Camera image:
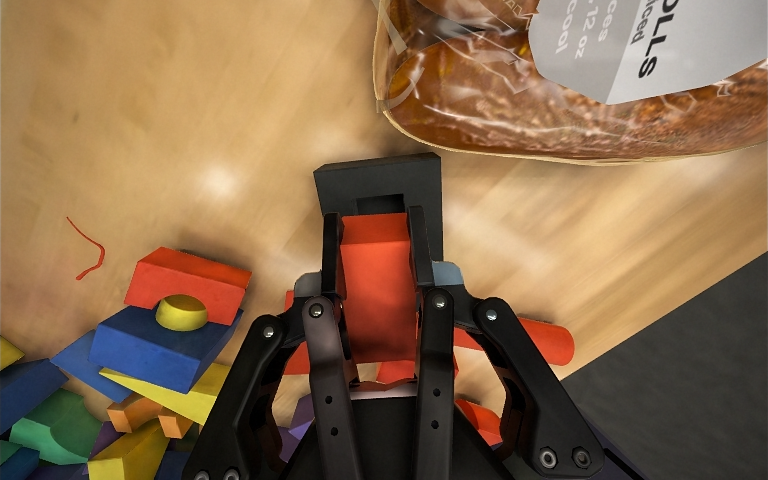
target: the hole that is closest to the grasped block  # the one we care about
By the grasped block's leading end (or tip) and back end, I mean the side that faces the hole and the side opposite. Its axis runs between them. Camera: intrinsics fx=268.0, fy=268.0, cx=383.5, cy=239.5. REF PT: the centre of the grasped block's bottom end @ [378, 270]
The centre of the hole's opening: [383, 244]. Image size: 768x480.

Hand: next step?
Swing the grasped block's back end 4 degrees left, pivoting on its leading end. Turn it 4 degrees counterclockwise, as seen from its back end. Move the grasped block 2.4 mm right. Then push it straight in.
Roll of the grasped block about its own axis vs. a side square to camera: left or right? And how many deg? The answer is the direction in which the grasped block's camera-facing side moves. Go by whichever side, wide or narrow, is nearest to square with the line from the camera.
left, 1 degree
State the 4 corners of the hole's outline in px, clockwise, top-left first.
[351, 198], [403, 193], [411, 284], [365, 288]
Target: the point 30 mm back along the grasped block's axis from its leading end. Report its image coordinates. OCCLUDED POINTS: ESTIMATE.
[379, 300]
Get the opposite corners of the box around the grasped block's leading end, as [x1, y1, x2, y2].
[342, 212, 407, 318]
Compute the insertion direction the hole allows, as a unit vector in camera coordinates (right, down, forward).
[0.02, -0.40, 0.92]
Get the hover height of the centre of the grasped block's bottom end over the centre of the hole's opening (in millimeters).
39.1 mm
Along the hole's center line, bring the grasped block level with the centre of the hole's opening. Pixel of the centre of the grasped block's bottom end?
[379, 244]
